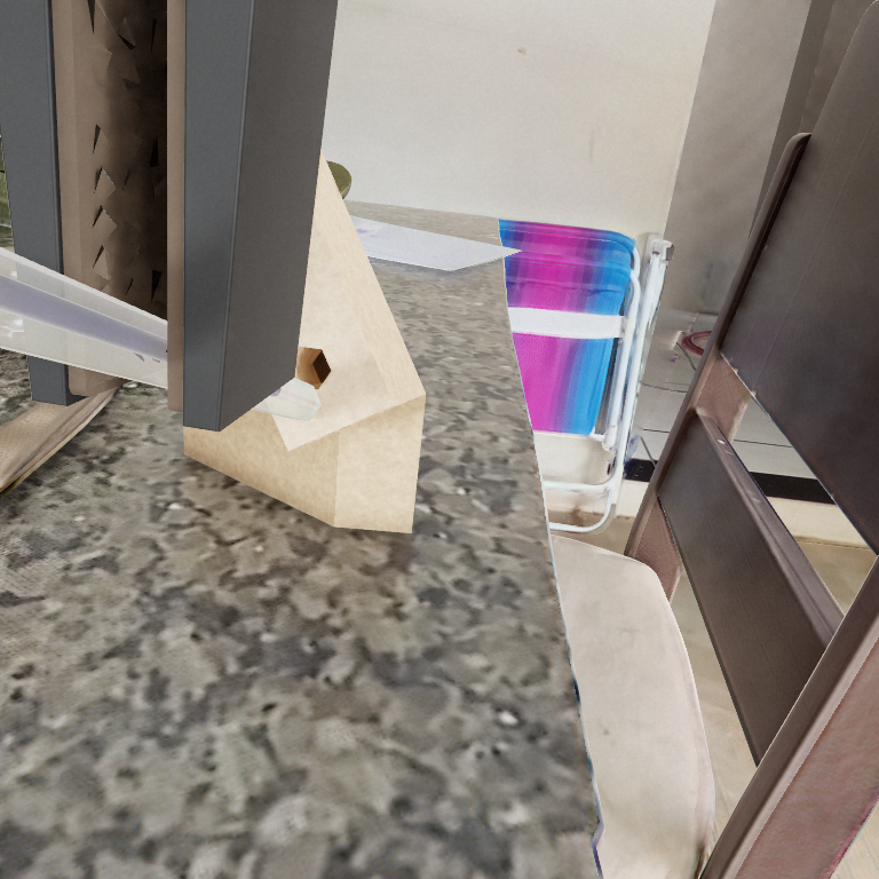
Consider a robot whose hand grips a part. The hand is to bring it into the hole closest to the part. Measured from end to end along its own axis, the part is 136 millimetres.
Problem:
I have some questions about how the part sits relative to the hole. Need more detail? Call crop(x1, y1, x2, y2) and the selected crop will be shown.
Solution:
crop(230, 310, 410, 490)
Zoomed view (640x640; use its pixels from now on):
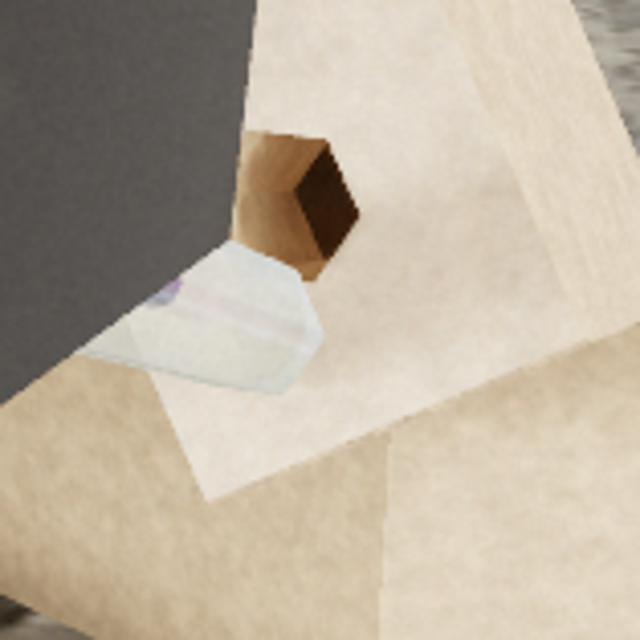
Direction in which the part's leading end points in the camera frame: [0.08, 0.04, 1.00]
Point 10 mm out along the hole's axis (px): (224, 211)
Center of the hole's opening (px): (280, 206)
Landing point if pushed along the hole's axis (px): (267, 325)
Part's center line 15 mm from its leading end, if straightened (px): (165, 349)
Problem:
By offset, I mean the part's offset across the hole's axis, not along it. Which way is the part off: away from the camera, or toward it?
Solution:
away
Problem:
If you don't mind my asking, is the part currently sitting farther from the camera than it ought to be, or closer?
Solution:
farther
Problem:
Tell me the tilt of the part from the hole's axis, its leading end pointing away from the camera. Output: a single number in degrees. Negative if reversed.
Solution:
4
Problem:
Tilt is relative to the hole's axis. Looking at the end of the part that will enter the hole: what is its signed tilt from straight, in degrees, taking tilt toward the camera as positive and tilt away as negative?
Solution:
-4°
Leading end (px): (255, 328)
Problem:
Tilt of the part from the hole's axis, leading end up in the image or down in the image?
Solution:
Down
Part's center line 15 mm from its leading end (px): (177, 302)
